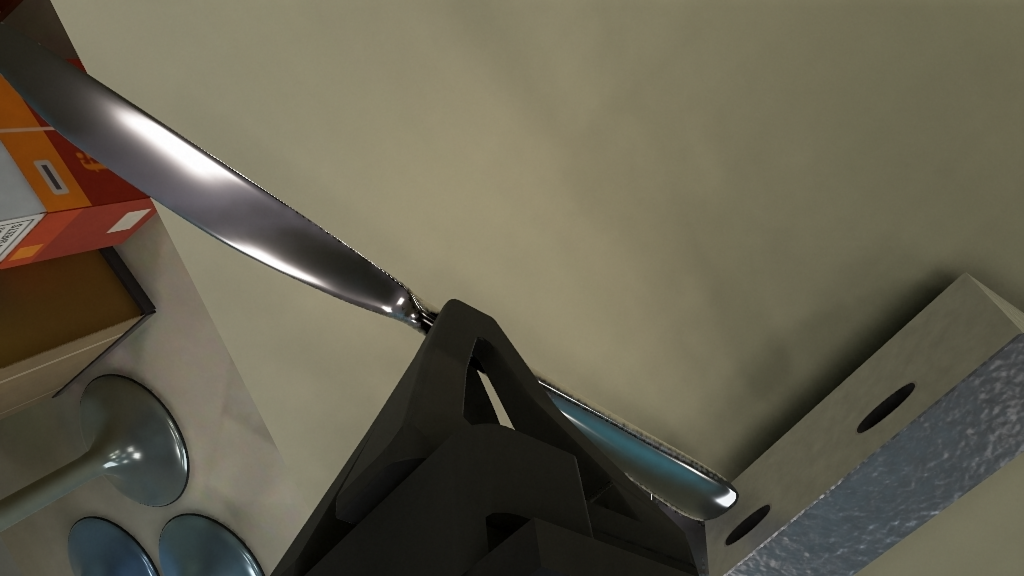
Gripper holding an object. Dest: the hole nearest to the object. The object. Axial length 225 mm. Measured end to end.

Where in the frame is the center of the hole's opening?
[747, 525]
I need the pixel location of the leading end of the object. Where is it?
[725, 510]
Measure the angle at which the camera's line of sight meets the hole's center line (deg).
60°
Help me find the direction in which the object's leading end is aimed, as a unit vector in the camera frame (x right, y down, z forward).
[0.79, 0.54, 0.30]
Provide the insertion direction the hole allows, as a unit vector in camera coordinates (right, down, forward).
[0.83, 0.54, 0.09]
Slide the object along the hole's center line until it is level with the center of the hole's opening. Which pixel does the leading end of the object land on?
[739, 519]
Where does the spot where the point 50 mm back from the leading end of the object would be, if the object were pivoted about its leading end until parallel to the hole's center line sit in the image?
[589, 424]
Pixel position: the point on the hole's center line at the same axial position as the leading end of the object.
[732, 516]
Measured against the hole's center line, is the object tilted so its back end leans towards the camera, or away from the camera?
towards
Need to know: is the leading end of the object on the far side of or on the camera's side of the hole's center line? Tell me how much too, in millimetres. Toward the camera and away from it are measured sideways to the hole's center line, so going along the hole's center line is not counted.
far side, 5.5 mm
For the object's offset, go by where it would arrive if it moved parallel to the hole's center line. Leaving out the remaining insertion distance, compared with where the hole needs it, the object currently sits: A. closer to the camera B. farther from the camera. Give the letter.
B
